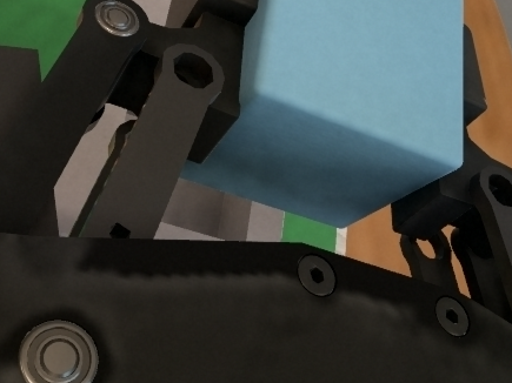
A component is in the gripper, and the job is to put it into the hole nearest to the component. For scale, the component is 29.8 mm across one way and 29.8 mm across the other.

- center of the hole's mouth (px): (189, 158)
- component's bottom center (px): (270, 119)
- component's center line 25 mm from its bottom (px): (354, 47)
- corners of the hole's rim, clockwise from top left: (136, 74), (263, 119), (245, 246), (103, 205)
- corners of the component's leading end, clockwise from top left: (201, 11), (356, 73), (343, 232), (165, 176)
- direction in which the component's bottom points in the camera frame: [-0.46, 0.40, 0.79]
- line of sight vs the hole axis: 30.7 deg
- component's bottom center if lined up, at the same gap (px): (283, 65)
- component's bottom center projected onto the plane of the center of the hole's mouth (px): (176, 205)
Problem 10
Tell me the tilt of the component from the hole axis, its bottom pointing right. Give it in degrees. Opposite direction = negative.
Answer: -0.1
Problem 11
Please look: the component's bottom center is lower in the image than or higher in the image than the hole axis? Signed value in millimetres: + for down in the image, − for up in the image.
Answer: 10.8
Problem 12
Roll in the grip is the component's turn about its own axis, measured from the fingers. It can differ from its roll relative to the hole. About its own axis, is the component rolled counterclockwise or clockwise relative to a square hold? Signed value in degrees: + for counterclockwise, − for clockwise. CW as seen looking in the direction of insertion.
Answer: 0.7
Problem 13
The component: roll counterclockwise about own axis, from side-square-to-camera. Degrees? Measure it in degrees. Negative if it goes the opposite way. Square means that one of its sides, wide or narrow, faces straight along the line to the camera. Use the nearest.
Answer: 34.8
